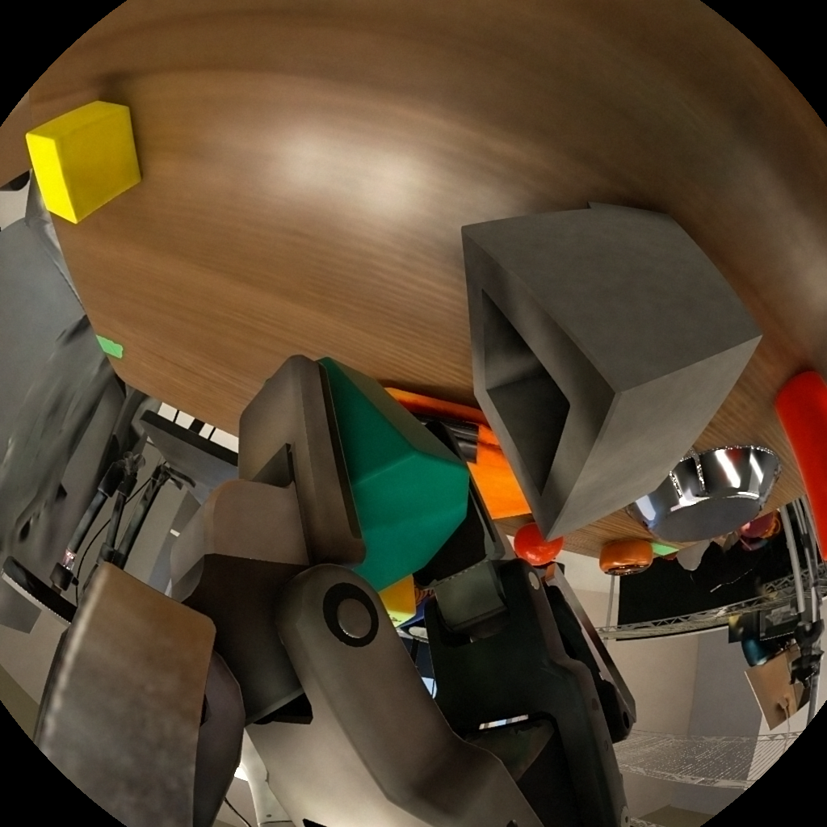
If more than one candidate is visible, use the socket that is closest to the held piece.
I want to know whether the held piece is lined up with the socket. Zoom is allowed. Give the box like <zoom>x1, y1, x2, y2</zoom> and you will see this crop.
<zoom>290, 170, 650, 530</zoom>
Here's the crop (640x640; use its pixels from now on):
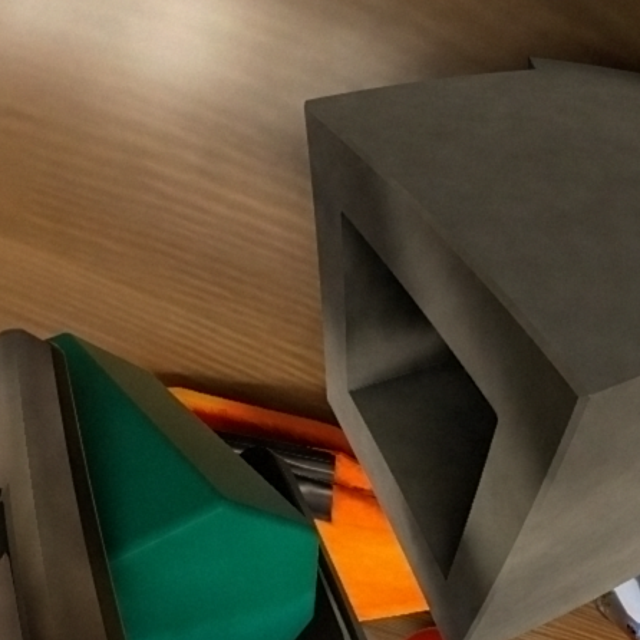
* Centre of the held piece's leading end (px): [224, 483]
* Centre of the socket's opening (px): [400, 399]
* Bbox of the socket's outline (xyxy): [340, 209, 499, 581]
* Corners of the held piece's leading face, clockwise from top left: [147, 361], [323, 522], [315, 624], [163, 458]
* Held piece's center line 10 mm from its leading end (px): [158, 514]
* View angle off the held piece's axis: 69.1°
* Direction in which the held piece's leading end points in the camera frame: [0.85, -0.37, 0.38]
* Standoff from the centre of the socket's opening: 27 mm
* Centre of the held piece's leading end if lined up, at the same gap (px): [216, 457]
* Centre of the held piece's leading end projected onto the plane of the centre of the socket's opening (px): [409, 423]
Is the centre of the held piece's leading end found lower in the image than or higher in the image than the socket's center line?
Lower
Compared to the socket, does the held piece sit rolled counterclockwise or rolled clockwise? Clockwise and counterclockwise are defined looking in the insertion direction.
Counterclockwise
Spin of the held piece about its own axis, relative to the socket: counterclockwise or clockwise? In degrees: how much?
10.4° counterclockwise
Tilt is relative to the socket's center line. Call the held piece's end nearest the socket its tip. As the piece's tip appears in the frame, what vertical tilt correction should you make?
Tip tilted down
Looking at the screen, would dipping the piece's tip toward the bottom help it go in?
Yes
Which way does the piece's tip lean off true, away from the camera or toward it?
Away
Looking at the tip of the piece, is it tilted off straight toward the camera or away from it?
Away
